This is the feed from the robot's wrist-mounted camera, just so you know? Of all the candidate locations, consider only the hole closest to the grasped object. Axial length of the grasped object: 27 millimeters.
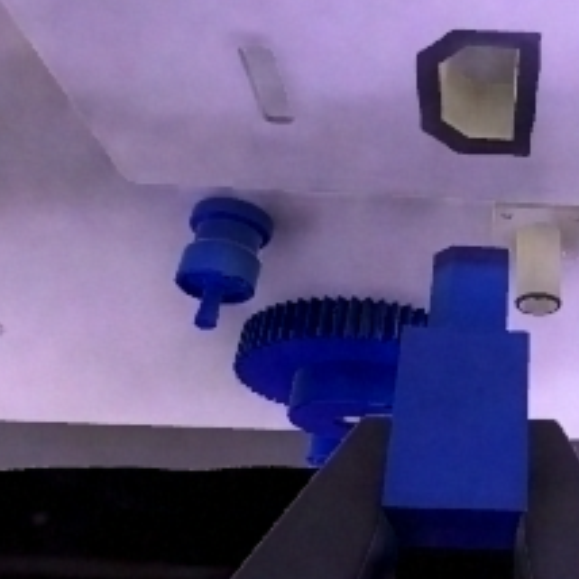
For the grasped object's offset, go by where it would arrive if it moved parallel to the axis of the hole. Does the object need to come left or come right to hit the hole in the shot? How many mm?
Left, 1 mm
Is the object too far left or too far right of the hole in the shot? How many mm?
Right, 1 mm
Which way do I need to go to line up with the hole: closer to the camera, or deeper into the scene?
Closer to the camera.
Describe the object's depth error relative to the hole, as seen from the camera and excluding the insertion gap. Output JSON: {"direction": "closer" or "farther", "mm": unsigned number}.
{"direction": "farther", "mm": 2}
